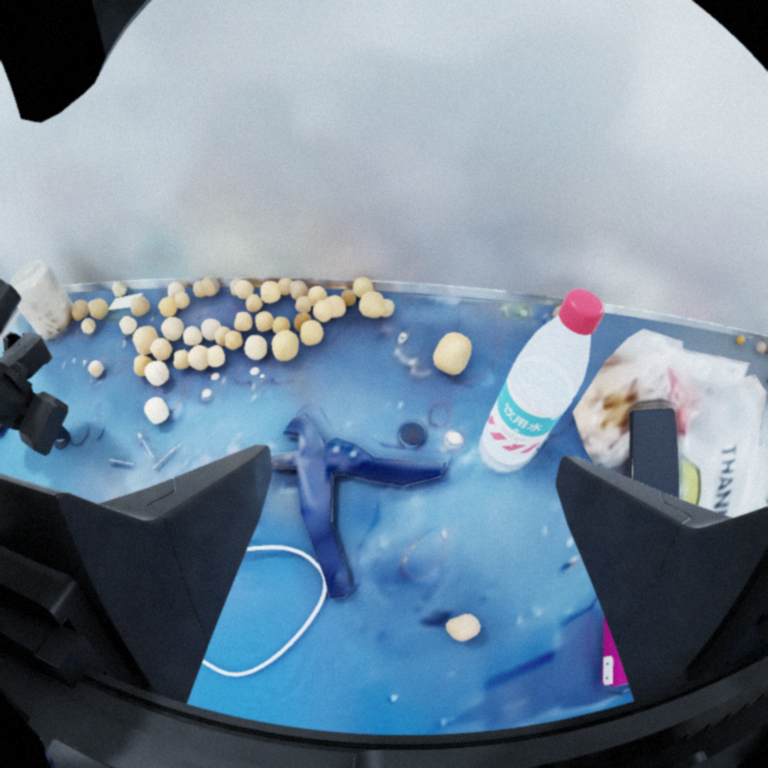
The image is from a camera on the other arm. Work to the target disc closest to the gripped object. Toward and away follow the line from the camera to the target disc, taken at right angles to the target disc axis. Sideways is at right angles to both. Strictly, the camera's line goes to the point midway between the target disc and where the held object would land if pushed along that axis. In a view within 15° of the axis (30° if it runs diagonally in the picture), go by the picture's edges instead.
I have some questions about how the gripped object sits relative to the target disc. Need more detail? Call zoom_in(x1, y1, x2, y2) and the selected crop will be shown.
zoom_in(20, 380, 120, 480)
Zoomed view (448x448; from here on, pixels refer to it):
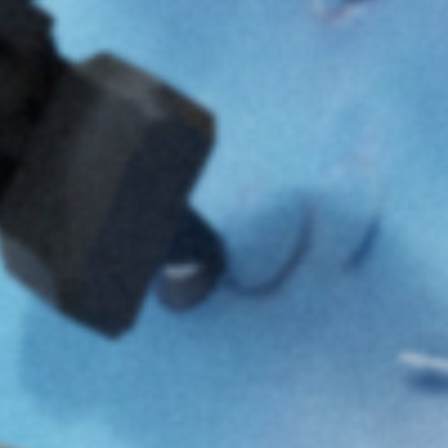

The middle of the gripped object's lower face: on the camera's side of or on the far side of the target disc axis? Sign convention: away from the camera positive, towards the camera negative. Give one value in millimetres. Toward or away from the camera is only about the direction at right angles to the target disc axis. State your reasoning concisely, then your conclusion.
Bottom at [189, 249], target disc at [186, 266]
Gap along the axis ≈ 4.3 mm
Pushed straight on, it lands at [197, 256]
Its miss has a component of 2.7 px towards the camera
Scale that way ≈ 2.07 px/mm
Offset = 2.7 / 2.07 = 1.3 mm
Answer: -1.3

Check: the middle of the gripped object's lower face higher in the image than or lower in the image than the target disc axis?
higher
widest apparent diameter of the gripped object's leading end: 62 px
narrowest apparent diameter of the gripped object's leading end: 37 px
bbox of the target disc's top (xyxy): [152, 223, 222, 310]
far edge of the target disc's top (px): [164, 246]
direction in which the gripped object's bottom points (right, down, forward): [-0.01, 0.68, 0.73]
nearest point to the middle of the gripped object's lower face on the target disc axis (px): [179, 259]
